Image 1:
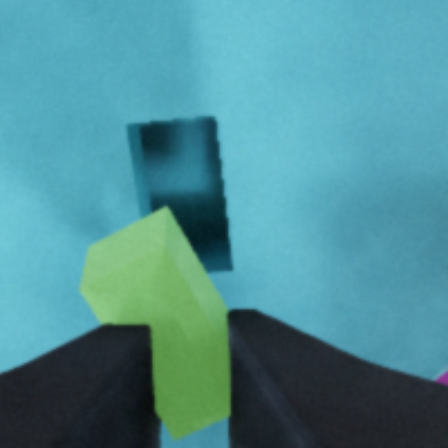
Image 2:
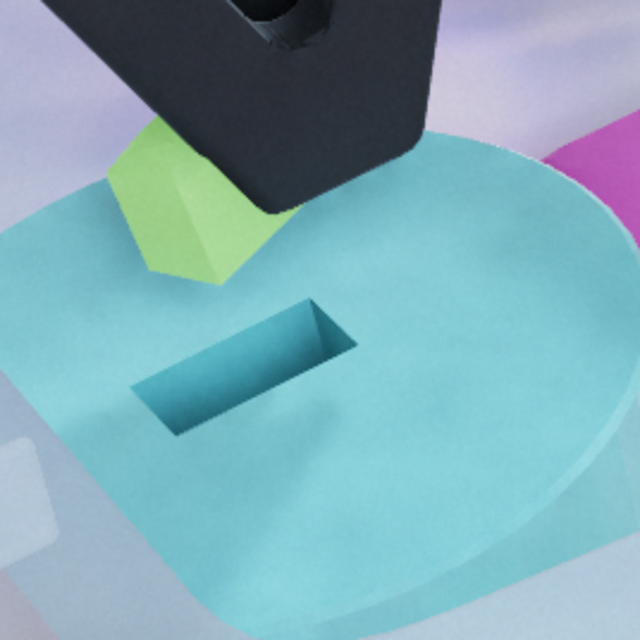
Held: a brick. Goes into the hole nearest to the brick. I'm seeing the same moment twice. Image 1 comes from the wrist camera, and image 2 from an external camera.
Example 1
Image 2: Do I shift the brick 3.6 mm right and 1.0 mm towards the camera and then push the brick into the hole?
Not yet. That move goes the wrong way. Tilt the brick's rear end 7° right and 3° towards the camera, pivoting on its leading end. Roll it 22° clockwise, as seen from its rear end. Shift the brick 3.6 mm left and 1.0 mm towards the camera. Then guide it straight in.
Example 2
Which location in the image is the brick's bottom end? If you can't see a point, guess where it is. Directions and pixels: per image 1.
(171, 299)
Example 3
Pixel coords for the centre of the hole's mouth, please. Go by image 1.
(181, 199)
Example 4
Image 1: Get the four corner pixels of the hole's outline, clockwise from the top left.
(125, 124), (215, 115), (233, 270), (149, 276)
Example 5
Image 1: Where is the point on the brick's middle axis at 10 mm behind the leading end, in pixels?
(169, 349)
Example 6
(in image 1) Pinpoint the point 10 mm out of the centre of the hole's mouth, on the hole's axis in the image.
(171, 246)
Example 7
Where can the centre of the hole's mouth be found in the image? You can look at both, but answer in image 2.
(243, 366)
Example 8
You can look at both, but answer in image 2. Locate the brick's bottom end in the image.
(248, 215)
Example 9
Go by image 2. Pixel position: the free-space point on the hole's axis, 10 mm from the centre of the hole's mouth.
(215, 267)
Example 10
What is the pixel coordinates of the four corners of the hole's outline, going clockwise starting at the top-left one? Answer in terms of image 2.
(128, 387), (309, 297), (359, 345), (176, 436)
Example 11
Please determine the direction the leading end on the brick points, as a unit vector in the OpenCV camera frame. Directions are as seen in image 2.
[0.34, 0.80, 0.49]
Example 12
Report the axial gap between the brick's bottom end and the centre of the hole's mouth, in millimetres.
13.2 mm
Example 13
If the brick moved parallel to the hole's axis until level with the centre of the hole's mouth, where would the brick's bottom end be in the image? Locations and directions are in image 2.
(284, 346)
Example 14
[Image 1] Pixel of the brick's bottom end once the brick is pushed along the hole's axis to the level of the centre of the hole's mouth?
(184, 233)
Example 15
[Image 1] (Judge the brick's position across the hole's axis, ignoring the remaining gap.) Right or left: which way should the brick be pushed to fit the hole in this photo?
It should be pushed to the left.
